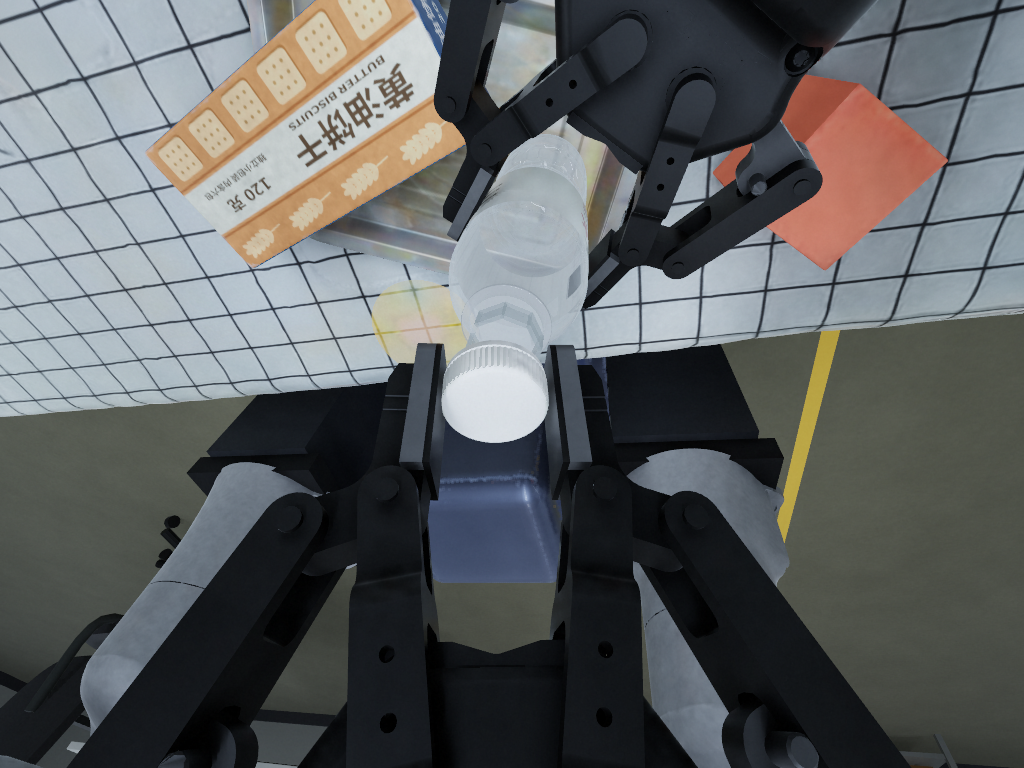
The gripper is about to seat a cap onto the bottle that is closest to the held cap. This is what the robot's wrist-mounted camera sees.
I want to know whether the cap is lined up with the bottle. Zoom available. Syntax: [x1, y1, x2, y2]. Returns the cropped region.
[420, 280, 580, 440]
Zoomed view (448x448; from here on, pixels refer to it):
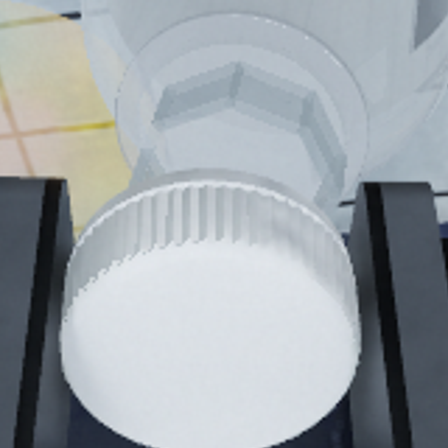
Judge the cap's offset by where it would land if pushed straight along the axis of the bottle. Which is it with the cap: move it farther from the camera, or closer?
Move it closer to the camera, 0.7 mm.
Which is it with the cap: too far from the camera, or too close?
Too far from the camera, 0.7 mm.
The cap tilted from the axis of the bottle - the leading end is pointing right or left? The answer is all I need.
left
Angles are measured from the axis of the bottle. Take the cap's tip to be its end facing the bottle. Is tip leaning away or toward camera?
toward
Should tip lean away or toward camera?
away
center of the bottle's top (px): (234, 191)
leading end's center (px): (210, 279)
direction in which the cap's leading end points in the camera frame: [-0.02, -0.67, 0.74]
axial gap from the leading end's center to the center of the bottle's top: 15.9 mm
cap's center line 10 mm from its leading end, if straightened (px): (194, 341)
